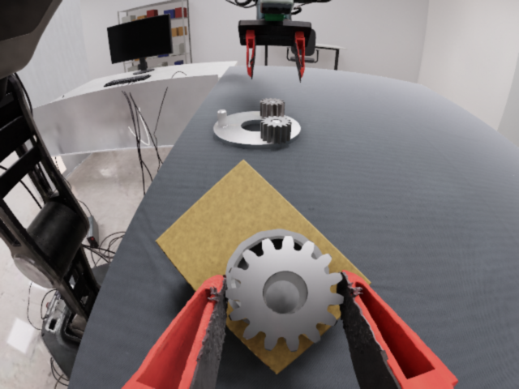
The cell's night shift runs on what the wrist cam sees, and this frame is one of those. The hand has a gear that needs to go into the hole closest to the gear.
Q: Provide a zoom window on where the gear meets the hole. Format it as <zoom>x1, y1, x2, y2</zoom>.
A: <zoom>170, 159, 400, 389</zoom>
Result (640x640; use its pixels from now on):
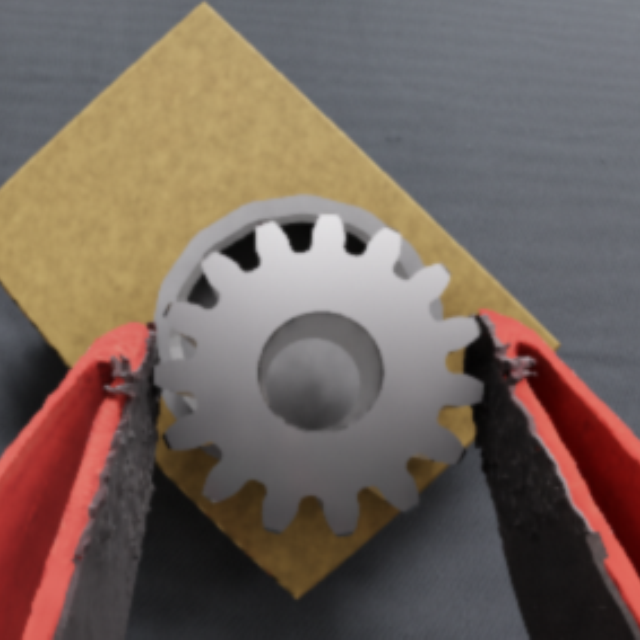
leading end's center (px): [312, 384]
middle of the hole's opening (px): [298, 340]
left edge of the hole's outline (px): [169, 339]
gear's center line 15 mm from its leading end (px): [317, 377]
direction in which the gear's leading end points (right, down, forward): [0.05, 0.45, 0.89]
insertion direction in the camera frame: [0.07, 0.30, 0.95]

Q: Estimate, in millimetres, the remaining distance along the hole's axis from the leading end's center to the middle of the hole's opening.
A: Can't tell exactly when looking along the axis: about 0 to 10 mm. A look from the side would settle it.
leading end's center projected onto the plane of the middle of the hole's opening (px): [311, 379]

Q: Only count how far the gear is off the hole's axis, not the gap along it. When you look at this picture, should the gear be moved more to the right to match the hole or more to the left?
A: left

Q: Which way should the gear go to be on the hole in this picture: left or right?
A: left

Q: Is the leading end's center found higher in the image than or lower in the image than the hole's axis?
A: lower

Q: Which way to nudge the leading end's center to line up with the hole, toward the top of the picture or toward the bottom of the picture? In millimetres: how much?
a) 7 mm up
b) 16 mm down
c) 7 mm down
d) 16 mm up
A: a

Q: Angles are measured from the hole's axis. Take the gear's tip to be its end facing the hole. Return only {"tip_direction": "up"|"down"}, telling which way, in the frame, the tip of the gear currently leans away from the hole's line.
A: {"tip_direction": "down"}

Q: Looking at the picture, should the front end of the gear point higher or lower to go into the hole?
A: higher
